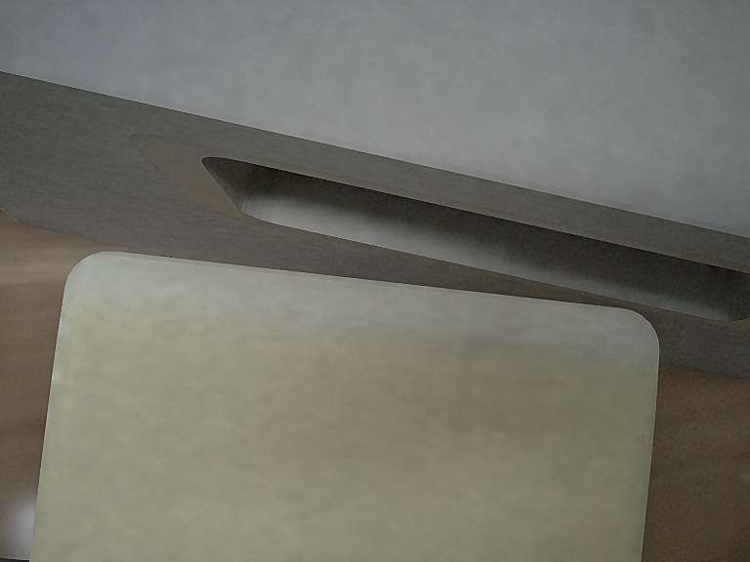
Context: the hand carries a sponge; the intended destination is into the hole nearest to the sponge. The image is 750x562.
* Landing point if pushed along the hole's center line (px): [395, 226]
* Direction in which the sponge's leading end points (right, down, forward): [0.11, -0.99, 0.05]

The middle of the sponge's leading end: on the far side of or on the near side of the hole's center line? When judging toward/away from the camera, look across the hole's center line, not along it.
Near side

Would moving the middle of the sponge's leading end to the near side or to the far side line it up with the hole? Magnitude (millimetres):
Far side, 1 mm

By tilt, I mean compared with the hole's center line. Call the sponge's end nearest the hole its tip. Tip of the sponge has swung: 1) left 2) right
1

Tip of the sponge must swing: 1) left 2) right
2

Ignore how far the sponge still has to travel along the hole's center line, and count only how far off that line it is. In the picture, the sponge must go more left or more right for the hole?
More right
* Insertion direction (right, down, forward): [0.20, -0.95, 0.25]
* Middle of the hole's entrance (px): [496, 247]
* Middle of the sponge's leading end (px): [383, 282]
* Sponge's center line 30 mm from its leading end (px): [358, 515]

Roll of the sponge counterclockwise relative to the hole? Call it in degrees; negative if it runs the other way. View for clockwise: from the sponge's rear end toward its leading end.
-2

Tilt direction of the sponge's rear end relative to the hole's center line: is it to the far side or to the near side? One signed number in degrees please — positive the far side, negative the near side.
12
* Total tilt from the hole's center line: 13 degrees
